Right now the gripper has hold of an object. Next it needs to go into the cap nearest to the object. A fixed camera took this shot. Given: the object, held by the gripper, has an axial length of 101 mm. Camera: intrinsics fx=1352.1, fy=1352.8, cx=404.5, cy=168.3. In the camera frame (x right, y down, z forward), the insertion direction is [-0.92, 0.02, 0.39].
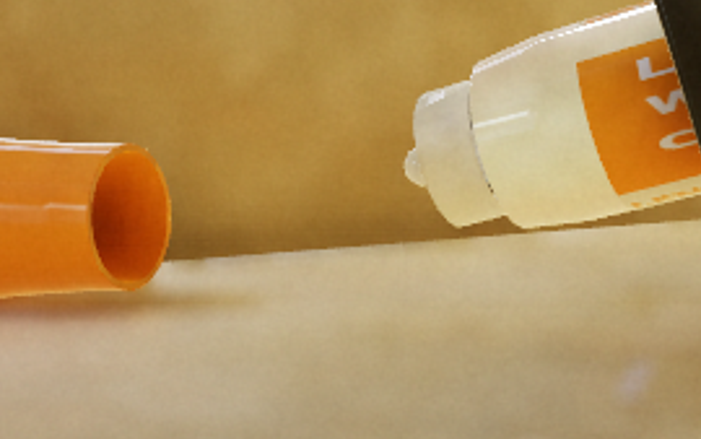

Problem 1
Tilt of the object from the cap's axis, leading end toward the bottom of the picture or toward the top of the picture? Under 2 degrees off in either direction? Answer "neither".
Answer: down
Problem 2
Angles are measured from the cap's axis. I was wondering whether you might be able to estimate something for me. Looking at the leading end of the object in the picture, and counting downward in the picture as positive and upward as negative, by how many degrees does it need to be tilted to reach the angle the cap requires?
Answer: -13°
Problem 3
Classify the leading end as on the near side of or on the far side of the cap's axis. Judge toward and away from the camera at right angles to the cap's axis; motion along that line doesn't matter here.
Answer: near side
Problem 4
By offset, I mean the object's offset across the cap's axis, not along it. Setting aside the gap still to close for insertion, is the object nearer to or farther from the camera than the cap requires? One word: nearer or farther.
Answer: nearer
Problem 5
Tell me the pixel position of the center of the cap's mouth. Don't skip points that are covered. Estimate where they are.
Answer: [131, 217]
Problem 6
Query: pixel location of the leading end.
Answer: [406, 170]
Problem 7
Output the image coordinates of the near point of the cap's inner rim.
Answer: [91, 218]
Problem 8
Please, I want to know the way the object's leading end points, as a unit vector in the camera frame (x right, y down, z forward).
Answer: [-0.90, 0.25, 0.37]
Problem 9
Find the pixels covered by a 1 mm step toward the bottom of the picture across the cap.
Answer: 9.5
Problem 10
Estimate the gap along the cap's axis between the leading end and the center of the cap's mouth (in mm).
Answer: 33 mm
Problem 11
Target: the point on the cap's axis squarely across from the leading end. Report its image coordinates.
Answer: [421, 214]
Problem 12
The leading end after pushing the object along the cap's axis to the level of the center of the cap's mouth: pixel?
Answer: [110, 176]
